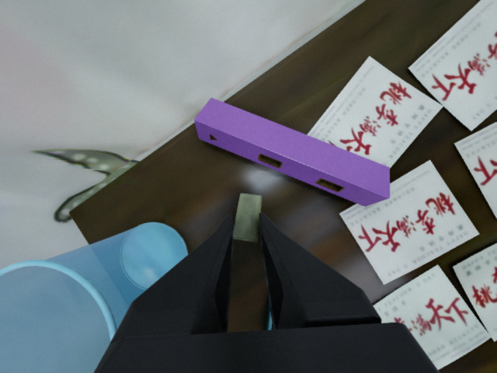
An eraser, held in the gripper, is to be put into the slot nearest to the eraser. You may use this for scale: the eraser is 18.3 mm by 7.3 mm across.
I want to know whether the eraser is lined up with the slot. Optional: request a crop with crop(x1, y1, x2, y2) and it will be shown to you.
crop(190, 140, 320, 270)
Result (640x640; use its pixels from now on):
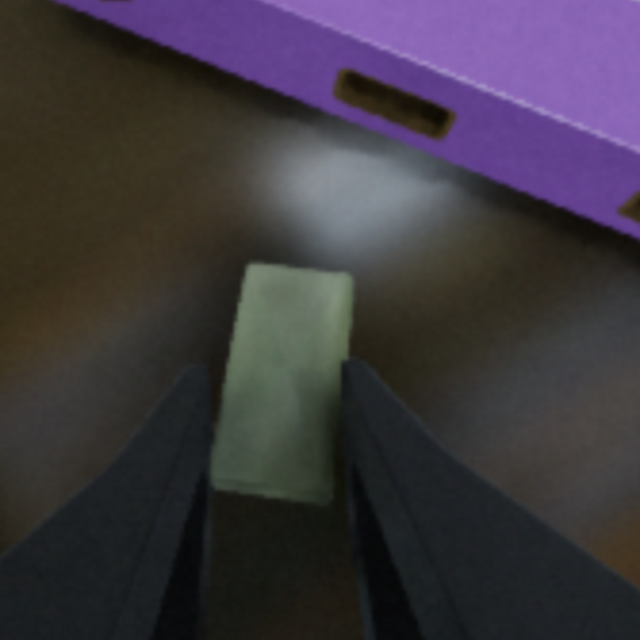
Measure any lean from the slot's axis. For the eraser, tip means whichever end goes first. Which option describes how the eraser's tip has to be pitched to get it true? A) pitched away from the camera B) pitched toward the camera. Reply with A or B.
B
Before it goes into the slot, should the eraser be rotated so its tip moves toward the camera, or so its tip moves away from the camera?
It should be rotated so its tip moves toward the camera.
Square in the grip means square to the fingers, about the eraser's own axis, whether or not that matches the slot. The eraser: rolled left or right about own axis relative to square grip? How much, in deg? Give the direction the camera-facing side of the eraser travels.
0°
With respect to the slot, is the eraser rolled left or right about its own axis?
Left
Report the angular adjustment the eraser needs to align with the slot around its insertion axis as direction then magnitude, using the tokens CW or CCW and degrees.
CW 9
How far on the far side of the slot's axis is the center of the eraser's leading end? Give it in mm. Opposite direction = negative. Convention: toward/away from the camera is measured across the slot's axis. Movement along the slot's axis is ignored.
+4.1
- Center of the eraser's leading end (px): (300, 275)
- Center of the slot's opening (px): (392, 105)
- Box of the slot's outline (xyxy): [337, 69, 452, 138]
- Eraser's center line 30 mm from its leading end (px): (275, 451)
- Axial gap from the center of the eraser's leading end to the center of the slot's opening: 36.6 mm
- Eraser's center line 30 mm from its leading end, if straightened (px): (229, 443)
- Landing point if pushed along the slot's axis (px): (370, 110)
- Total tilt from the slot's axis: 15°
